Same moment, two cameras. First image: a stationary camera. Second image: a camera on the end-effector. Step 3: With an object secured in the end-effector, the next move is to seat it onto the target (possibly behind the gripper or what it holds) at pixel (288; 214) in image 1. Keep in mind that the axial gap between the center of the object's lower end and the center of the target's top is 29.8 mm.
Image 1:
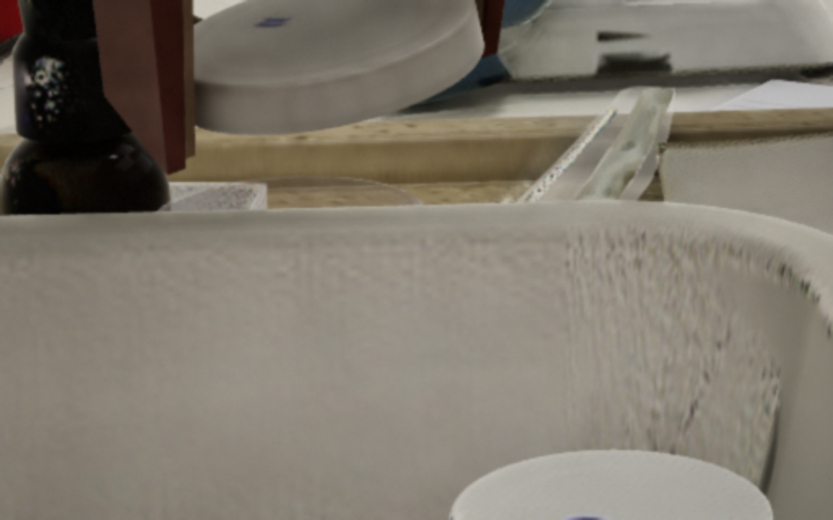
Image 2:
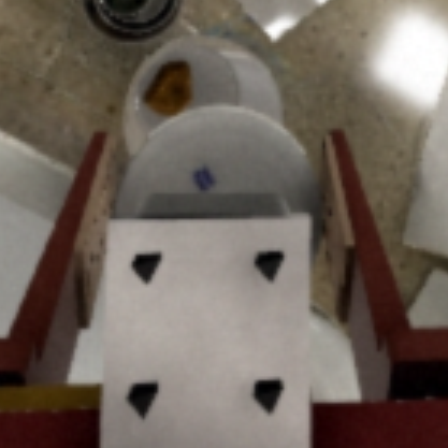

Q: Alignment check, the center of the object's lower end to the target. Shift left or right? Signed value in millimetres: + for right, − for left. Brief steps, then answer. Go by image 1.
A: Leading end at (328, 74), target at (288, 214)
Gap along the axis ≈ 29.8 mm
Pushed straight on, it lands at (336, 239)
Its miss has a component of 47.0 px right
Scale that way ≈ 5.64 px/mm
Offset = 47.0 / 5.64 = 8.3 mm
=> -8.3

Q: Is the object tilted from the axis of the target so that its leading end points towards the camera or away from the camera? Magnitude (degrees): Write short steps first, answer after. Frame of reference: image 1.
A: If it were straight, the object would be seen about 76° from end-on
It's seen about 71° from end-on
Its back end leans 76 - 71 = 5° towards the camera, so its leading end points away from the camera
=> 5° away

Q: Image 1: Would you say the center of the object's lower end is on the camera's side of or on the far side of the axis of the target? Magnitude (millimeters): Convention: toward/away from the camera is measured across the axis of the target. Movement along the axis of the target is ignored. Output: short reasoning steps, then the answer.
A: Image 1: leading end at (328, 74), target at (288, 214)
Image 2: leading end at (219, 209), target at (205, 118)
Let g be the gap along the axis, d the offset away from image 1's camera, and s the offset to the right in image 1
s ≈ 8.3 mm
In image 1 it looks 23.6 mm out along the axis: 0.96 g + 0.29 d = 23.6
In image 2 it looks -12.2 mm across the axis (right is positive): 0.93 d + 0.38 s = -12.2
Solving: g = 29.6 mm, d = -16.5 mm
=> 16.5 mm to the camera's side

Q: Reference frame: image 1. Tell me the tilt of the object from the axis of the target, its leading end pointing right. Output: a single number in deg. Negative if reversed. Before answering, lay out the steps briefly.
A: Leading end at (328, 74)
10 mm back along its center line: (317, 19)
If it were straight, that would be at (326, 17)
The difference has a component of 8.8 px left
At about 5.88 px/mm, that's 8.8 / 5.88 = 1.5 mm
Its back end leans asin(1.5 / 10) = 9° that way, so its leading end points right
=> 9
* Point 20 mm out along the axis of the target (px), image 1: (282, 107)
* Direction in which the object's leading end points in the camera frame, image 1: [0.18, 0.90, 0.39]
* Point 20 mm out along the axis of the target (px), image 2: (215, 130)
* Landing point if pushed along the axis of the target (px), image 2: (204, 180)
